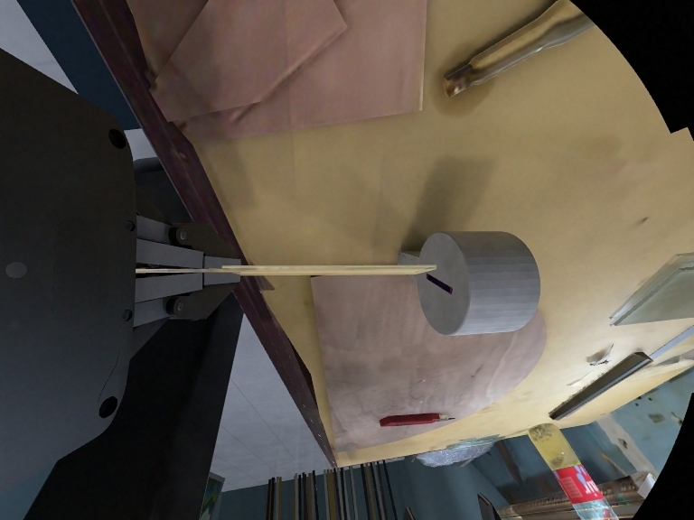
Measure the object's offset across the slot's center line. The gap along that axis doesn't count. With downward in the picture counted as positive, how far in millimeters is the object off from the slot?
-9 mm
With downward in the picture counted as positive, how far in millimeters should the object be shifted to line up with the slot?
+9 mm
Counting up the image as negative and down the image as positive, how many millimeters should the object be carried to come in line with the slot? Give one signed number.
+9 mm
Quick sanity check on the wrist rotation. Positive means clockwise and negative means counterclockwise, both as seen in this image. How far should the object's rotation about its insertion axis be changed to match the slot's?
22°
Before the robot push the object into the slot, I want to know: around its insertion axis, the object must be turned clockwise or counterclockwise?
Clockwise
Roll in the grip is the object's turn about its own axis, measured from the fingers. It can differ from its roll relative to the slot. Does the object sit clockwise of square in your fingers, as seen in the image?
No
